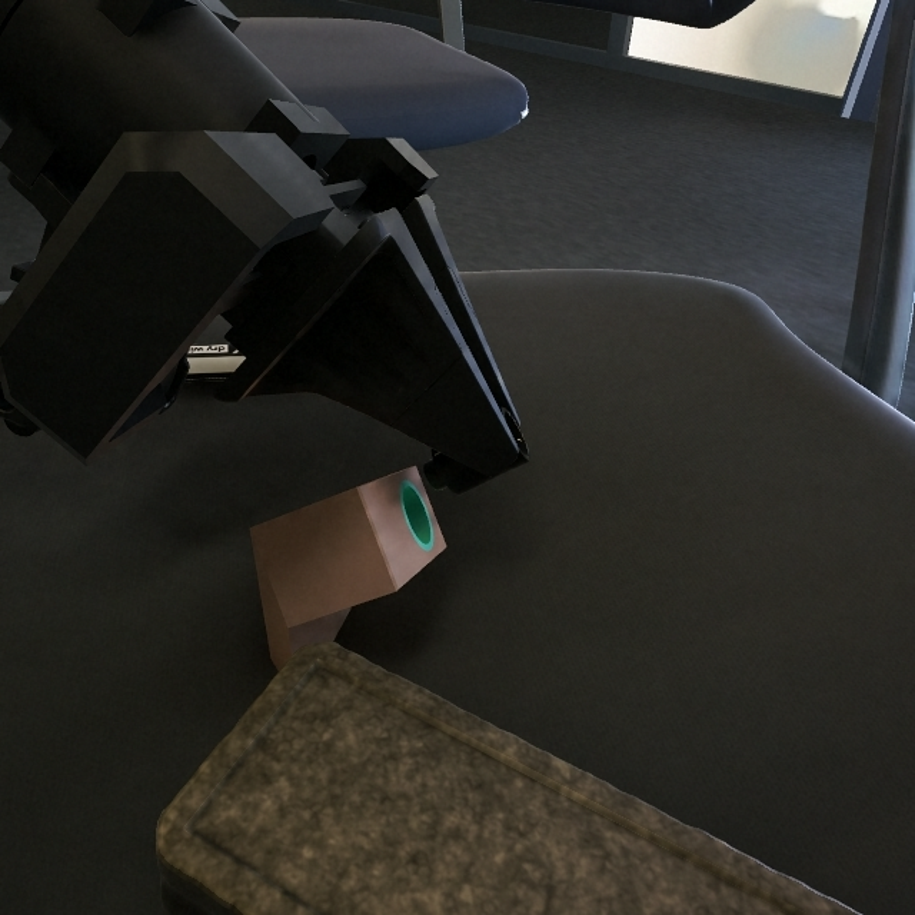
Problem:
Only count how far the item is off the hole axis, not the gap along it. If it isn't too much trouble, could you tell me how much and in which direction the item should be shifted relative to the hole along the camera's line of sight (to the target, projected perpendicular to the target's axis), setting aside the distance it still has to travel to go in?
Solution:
4.3 mm toward the camera
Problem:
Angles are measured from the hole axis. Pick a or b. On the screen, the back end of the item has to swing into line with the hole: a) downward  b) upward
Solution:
a
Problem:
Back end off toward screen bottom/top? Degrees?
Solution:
Toward screen top, 6°
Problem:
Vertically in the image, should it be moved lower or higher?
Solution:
Lower
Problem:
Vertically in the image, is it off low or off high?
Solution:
High
